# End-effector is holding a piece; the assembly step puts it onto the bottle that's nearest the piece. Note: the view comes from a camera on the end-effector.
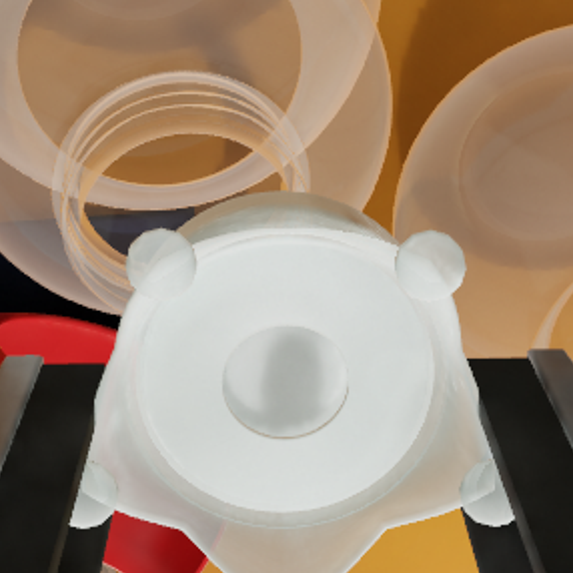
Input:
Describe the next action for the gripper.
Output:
Swing the piece's rear end 3.0° right and 14.5° away from the camera, pivoting on its leading end. Shift the piece 0.9 cm left and 0.4 cm away from the camera. Then slide it straight on.
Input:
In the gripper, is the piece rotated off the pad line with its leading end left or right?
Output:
Left
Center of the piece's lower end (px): (280,336)
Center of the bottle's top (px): (191,232)
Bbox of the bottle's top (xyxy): [67, 122, 312, 330]
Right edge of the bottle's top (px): (311,208)
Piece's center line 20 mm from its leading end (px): (288,401)
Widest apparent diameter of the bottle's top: 245 px
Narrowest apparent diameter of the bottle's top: 206 px
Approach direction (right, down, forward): [-0.14, -0.56, 0.82]
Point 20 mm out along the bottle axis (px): (203,307)
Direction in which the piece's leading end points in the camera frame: [-0.05, -0.35, 0.94]
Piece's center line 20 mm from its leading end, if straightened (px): (303,435)
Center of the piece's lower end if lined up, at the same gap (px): (214,374)
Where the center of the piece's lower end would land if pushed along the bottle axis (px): (247,197)
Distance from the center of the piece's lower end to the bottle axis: 1.0 cm
